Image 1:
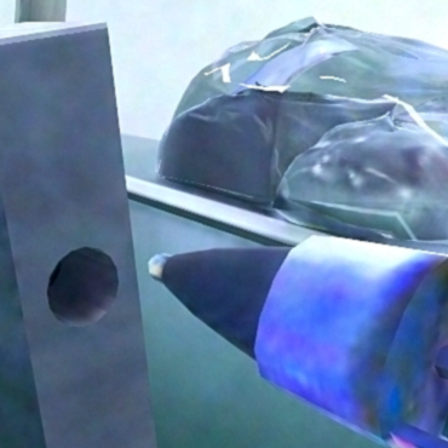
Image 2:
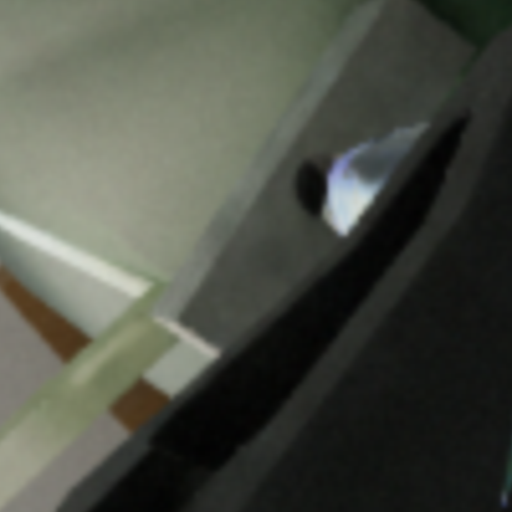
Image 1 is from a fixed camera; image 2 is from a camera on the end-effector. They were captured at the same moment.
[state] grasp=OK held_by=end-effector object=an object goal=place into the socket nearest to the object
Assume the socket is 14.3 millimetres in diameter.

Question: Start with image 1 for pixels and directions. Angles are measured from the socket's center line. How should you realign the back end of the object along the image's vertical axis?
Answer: Tilt it down
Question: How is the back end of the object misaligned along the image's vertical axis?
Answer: Tilted up
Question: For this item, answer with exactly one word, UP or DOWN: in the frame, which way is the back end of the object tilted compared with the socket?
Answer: UP
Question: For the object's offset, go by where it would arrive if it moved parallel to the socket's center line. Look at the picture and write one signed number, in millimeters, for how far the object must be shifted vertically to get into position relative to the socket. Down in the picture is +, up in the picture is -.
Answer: +7.9 mm
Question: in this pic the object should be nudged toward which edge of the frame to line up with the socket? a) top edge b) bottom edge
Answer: b
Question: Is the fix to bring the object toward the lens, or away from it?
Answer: Away from the lens, 3.6 mm.
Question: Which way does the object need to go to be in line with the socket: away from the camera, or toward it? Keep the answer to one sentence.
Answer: It needs to go away from the camera.
